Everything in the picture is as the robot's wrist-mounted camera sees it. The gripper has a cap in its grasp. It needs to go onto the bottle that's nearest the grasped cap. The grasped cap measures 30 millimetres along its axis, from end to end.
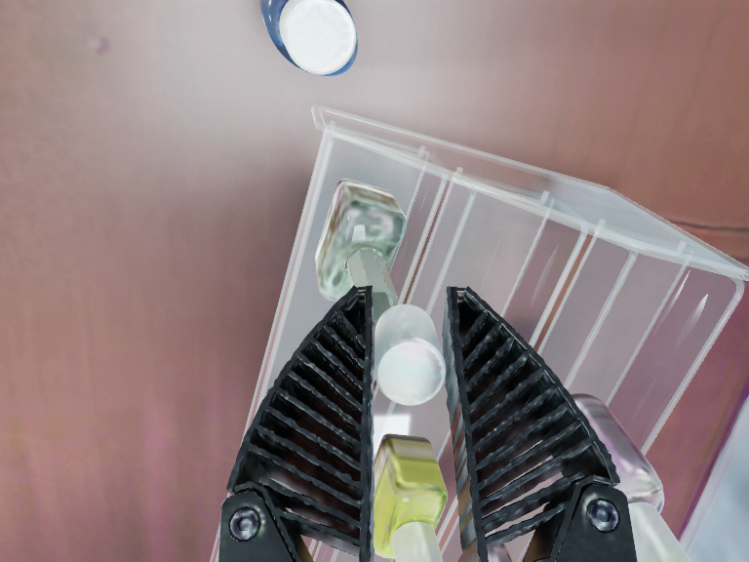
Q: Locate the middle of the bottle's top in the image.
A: [377, 305]
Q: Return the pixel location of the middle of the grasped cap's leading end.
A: [405, 333]
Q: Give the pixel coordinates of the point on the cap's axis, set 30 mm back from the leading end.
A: [410, 373]
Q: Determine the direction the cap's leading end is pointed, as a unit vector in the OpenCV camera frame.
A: [0.01, -0.21, 0.98]
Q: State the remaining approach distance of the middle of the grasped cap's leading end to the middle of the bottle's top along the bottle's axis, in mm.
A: 8.3 mm
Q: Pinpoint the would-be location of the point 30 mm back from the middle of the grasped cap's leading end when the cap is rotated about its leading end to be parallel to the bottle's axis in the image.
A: [430, 402]
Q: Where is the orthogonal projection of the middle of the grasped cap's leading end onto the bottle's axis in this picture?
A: [381, 320]
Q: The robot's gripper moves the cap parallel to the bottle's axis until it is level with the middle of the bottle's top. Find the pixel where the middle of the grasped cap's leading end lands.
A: [399, 318]
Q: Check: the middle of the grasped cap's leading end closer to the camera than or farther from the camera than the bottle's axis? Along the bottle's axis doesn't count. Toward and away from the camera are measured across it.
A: farther
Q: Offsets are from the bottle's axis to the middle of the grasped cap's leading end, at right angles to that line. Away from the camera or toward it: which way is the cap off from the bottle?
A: away
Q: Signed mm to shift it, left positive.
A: 4.8 mm
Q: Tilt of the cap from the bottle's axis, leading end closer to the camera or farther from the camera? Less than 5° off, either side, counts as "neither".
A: farther
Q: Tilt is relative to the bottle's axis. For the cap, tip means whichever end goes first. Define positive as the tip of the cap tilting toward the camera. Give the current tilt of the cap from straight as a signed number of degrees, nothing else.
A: -16
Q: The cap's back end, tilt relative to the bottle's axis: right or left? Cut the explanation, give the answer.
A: left
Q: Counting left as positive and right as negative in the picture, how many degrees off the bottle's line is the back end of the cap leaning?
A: 4°
